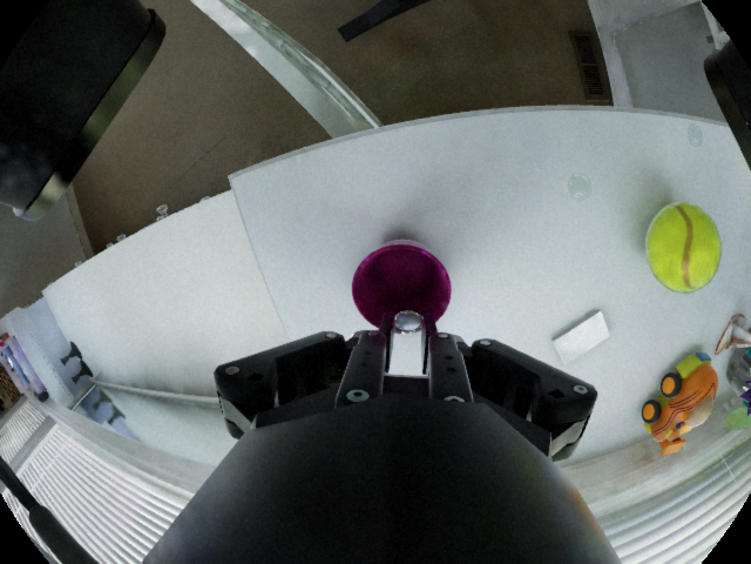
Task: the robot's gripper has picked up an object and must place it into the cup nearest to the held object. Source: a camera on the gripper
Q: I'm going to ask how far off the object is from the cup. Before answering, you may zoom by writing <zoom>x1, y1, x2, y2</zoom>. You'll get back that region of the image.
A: <zoom>320, 230, 510, 420</zoom>
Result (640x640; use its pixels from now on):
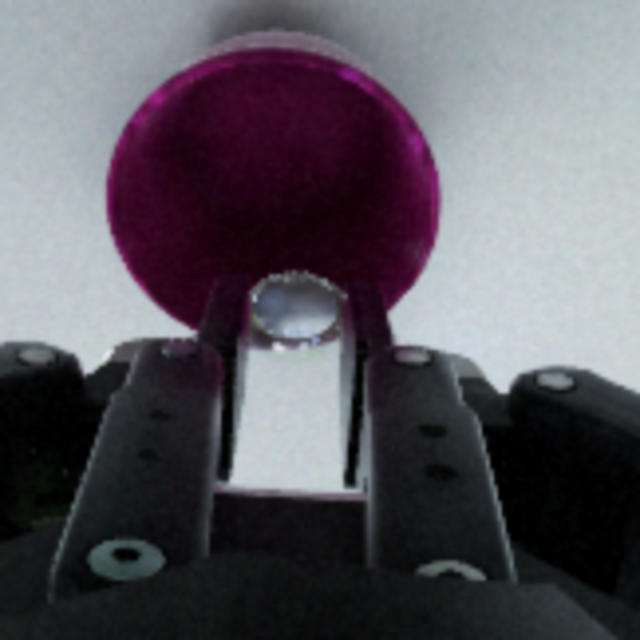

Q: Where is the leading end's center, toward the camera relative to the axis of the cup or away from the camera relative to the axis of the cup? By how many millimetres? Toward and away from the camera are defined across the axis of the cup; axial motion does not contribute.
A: Away, 16 mm

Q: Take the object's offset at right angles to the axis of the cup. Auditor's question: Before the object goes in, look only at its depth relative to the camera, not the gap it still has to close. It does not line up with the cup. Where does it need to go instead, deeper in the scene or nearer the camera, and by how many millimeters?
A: Nearer the camera, 16 mm

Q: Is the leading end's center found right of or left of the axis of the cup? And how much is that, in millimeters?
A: Right, 6 mm

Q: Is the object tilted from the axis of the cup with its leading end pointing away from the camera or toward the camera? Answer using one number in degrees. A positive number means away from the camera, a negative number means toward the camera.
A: -8

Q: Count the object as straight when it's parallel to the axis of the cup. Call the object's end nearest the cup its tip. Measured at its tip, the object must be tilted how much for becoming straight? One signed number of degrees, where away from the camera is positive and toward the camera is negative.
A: +8°

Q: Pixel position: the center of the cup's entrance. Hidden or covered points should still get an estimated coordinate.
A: [271, 213]

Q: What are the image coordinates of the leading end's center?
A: [296, 308]

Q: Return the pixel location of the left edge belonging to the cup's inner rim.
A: [115, 200]

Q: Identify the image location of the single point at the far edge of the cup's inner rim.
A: [262, 343]

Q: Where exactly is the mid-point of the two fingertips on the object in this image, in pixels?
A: [294, 334]

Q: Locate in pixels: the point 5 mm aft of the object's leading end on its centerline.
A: [295, 328]

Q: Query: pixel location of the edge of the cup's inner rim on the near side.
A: [281, 61]

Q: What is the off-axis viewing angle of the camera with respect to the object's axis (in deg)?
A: 42°

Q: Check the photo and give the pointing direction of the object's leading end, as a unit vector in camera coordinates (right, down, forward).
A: [0.11, -0.56, 0.82]

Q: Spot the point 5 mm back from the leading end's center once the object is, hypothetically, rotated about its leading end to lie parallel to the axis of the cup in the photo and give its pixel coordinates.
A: [295, 324]

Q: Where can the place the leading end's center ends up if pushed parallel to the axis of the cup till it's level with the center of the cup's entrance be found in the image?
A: [296, 295]

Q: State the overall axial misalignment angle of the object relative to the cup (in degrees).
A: 8°
